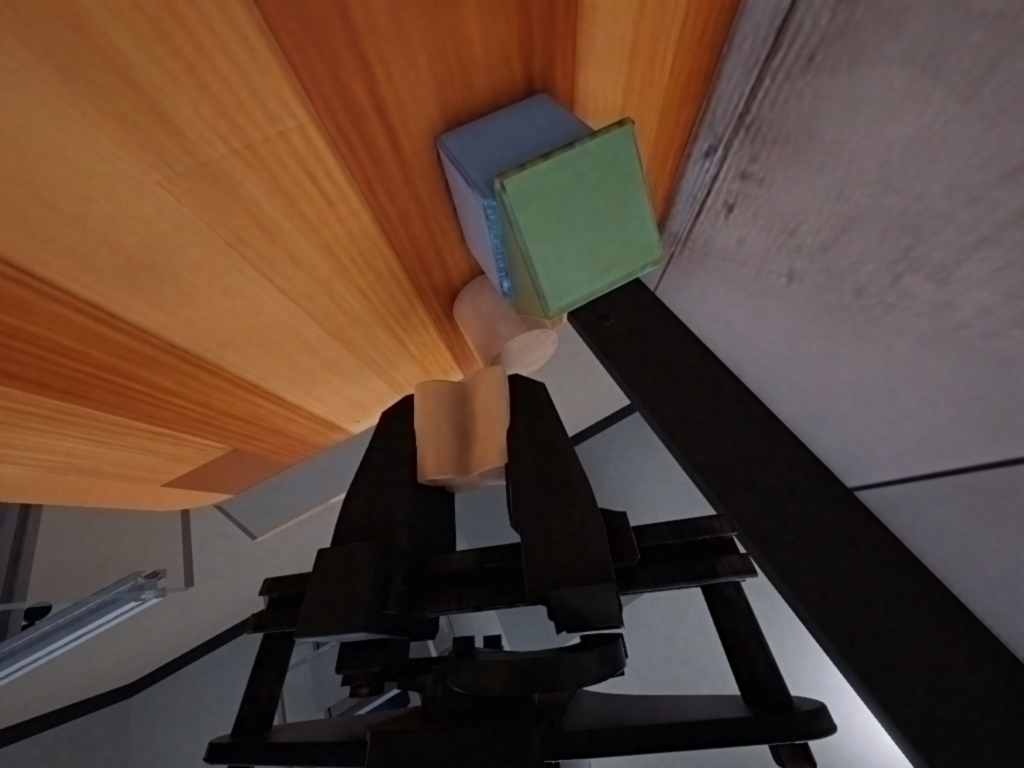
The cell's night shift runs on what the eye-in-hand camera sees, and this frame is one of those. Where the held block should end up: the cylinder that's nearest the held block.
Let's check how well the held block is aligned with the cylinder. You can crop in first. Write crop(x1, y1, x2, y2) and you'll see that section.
crop(240, 280, 680, 720)
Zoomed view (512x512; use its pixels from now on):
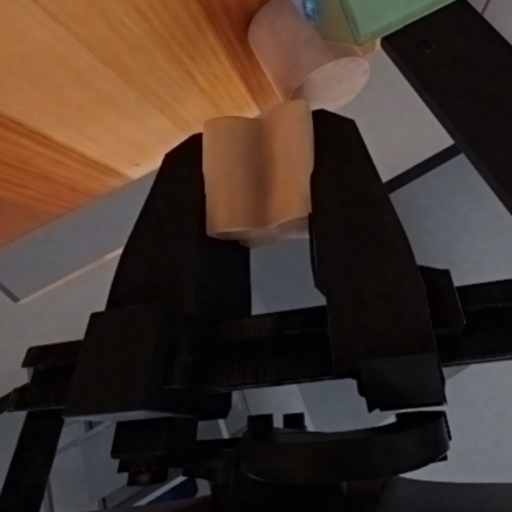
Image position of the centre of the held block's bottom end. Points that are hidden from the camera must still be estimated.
(270, 130)
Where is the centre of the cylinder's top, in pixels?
(329, 91)
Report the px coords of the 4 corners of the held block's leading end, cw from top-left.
(199, 120), (305, 95), (328, 139), (243, 156)
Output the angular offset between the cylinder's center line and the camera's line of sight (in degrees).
62
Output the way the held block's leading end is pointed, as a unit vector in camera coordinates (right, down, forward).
[-0.12, -0.88, 0.45]
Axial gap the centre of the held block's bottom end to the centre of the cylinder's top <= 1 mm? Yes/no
No
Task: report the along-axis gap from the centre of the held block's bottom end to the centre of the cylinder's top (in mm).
10.7
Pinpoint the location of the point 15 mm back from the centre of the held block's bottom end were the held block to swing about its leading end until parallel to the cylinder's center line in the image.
(297, 182)
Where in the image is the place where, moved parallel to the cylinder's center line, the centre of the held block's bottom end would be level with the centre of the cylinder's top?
(253, 97)
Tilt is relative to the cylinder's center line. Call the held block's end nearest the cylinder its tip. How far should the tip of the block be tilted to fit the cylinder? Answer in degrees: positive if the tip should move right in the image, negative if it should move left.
-20°
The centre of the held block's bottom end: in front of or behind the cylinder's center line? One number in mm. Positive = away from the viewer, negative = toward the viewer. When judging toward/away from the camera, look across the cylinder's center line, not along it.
-18.2
